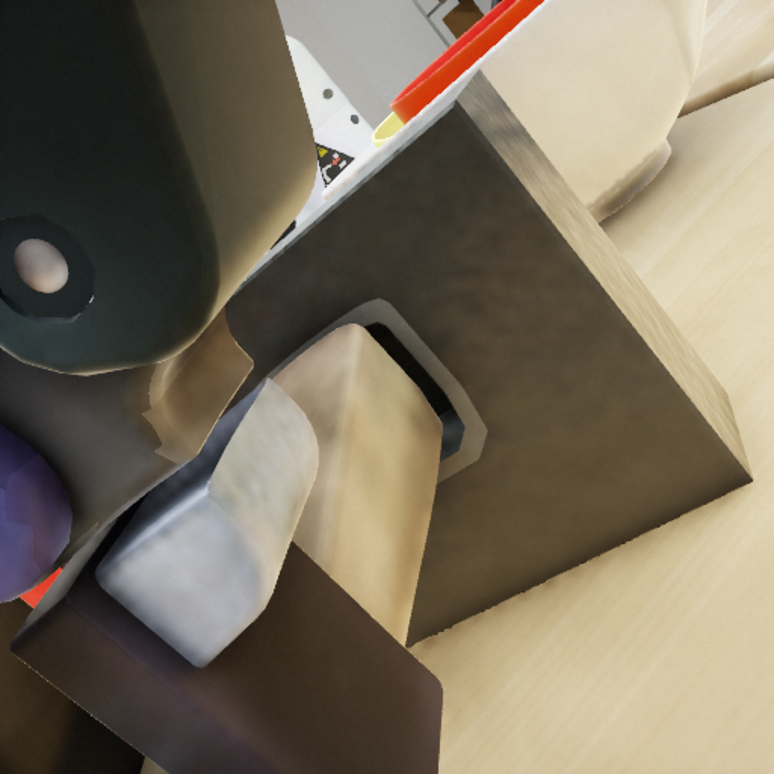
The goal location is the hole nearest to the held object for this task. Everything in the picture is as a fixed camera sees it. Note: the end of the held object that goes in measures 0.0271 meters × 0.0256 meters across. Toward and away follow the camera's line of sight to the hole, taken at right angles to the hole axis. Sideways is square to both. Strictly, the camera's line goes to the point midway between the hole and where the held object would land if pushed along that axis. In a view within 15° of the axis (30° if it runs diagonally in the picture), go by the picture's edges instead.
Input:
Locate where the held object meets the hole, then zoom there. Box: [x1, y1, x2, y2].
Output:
[130, 230, 550, 650]
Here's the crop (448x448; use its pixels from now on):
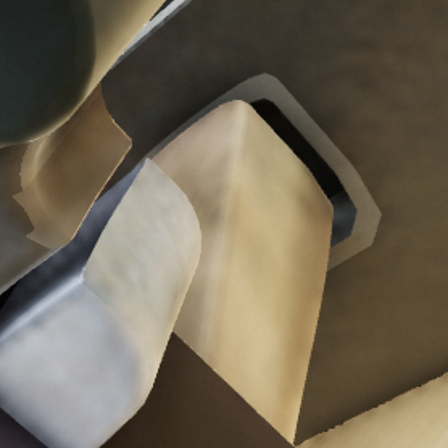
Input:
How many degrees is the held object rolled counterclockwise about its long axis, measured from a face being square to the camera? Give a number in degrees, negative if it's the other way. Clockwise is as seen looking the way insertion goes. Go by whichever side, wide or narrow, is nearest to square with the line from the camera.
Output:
-29
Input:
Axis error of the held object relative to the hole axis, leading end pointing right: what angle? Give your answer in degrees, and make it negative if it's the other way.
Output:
-2
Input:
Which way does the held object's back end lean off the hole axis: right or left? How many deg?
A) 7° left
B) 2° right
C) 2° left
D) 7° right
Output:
B
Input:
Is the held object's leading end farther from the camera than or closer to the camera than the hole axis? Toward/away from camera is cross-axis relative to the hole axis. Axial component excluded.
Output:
closer
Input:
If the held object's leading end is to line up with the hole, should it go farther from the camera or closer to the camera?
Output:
farther
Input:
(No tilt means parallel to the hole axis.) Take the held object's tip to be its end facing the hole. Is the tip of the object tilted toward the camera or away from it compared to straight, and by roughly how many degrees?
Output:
Away from the camera, 4°
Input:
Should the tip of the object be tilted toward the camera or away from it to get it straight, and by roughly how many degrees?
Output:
Toward the camera, 4°
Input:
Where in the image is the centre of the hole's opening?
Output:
(259, 198)
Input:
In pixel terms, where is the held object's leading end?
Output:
(242, 185)
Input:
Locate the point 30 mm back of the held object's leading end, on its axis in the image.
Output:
(201, 289)
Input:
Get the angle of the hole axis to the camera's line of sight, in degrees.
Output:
33°
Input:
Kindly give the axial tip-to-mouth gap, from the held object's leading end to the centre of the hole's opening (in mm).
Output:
1.4 mm
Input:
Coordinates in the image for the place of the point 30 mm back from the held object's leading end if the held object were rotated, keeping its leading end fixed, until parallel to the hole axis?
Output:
(188, 295)
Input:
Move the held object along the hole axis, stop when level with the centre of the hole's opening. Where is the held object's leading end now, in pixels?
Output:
(244, 181)
